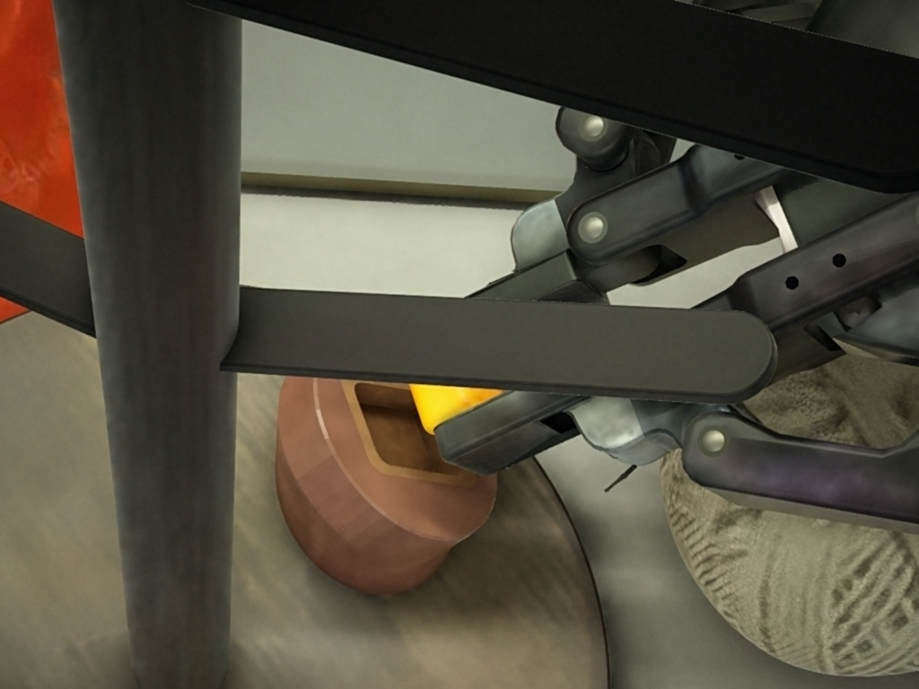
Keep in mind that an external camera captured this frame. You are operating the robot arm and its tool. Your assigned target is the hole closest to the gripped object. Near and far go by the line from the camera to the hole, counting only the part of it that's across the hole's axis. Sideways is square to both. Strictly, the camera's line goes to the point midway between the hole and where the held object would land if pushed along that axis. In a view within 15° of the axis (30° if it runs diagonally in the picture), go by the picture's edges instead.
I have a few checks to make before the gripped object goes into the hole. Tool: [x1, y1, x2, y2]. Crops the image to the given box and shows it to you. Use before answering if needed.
[310, 330, 530, 550]
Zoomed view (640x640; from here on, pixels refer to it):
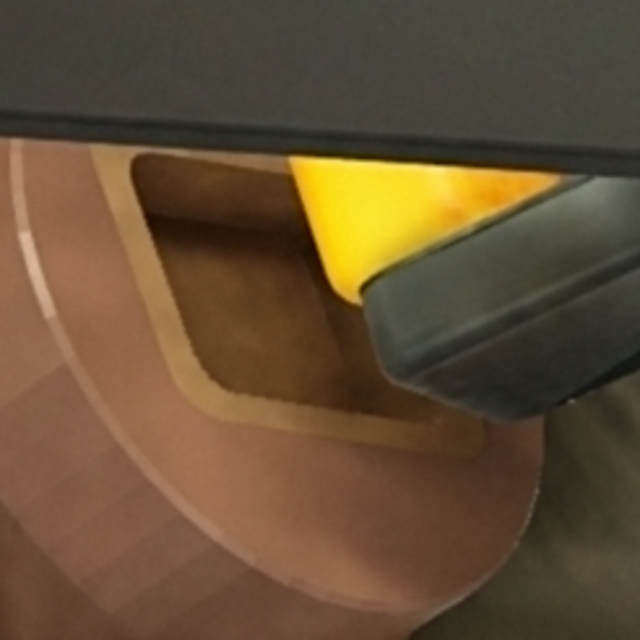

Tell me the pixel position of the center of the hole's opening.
[289, 288]

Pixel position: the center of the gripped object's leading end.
[386, 232]

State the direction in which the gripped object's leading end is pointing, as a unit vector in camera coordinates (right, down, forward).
[-0.75, 0.45, 0.49]

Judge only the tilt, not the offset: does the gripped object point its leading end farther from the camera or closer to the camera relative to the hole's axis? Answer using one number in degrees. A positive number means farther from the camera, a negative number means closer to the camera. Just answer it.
-5

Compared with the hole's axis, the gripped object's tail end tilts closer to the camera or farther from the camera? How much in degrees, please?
Farther, 5°

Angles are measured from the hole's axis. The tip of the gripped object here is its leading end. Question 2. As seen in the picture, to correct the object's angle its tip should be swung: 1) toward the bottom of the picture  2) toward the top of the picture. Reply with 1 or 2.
1

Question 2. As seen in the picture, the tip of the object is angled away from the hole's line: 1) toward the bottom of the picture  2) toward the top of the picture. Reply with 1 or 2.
2

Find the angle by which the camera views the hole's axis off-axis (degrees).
53°

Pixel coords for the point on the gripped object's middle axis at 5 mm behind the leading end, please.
[442, 200]

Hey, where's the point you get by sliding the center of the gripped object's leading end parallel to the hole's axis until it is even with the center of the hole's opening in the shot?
[297, 295]

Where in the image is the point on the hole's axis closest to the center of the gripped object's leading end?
[379, 225]

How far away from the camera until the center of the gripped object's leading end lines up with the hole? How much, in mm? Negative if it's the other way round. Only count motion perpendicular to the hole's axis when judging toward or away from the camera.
-0.2
